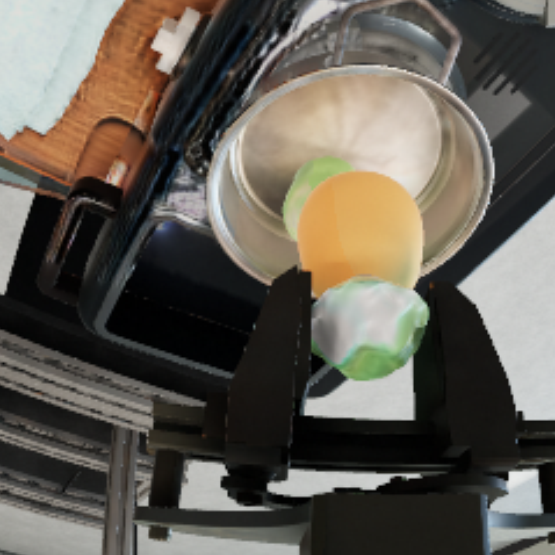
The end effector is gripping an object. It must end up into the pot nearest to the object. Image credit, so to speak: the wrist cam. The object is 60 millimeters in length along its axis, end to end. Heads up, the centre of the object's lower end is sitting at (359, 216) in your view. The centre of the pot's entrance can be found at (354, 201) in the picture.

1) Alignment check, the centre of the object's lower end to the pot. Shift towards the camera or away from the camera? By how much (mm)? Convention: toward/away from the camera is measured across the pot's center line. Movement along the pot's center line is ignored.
away, 1.0 mm
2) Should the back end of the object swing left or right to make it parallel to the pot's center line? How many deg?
right, 6 degrees
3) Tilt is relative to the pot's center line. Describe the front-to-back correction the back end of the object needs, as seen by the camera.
Leaning away from the camera
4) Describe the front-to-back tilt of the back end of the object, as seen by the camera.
Leaning toward the camera
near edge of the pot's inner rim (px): (324, 77)
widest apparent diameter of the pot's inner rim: 276 px
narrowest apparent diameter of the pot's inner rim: 218 px
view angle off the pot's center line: 39 degrees
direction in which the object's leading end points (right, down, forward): [-0.02, -0.65, 0.76]
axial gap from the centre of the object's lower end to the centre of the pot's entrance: 9.4 mm
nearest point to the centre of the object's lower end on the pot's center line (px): (358, 218)
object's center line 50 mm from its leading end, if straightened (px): (387, 339)
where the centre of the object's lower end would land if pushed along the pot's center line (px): (354, 199)
